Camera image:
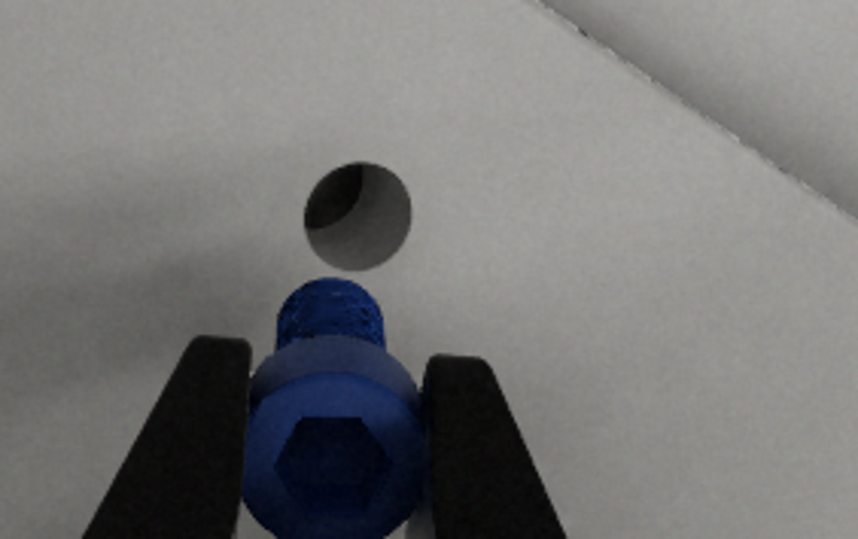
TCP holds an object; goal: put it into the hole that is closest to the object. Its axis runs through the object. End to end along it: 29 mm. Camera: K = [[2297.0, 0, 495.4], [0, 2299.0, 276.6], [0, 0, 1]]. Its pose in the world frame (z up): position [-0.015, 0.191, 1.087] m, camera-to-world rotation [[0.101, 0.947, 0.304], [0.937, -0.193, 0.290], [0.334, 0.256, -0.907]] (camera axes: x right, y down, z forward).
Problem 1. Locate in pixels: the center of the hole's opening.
(358, 217)
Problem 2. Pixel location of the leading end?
(329, 325)
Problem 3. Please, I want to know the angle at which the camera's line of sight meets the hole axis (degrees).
21°
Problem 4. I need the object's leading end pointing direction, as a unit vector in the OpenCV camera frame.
[-0.07, -0.30, 0.95]
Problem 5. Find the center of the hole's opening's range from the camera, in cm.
18.8 cm
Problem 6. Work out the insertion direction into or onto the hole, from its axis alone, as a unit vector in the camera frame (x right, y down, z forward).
[-0.33, -0.26, 0.91]
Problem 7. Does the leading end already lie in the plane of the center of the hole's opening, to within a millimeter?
no
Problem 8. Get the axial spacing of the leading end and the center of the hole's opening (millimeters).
9.9 mm
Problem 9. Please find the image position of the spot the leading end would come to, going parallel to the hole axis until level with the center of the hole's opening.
(297, 292)
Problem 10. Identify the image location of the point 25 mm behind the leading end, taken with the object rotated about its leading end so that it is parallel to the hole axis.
(428, 426)
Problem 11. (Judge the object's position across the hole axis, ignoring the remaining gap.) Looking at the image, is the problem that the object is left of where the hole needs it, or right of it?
It's left of it.
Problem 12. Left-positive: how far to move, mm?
-5.3 mm
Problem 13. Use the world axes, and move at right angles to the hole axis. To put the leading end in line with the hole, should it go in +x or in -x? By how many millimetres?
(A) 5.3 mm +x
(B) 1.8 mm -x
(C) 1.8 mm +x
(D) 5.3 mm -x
D
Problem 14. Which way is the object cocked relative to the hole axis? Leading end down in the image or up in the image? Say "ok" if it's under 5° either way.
ok
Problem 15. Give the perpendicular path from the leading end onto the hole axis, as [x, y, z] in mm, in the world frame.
[-5.3, 5.9, 0.0]
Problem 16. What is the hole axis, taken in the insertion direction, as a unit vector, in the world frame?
[0.00, 0.00, -1.00]
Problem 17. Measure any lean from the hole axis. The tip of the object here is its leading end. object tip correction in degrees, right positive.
-15
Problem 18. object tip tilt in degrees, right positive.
15
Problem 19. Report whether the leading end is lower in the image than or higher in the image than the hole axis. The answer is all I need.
lower
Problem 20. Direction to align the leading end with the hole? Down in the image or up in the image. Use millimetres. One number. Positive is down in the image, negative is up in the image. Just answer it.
-5.9
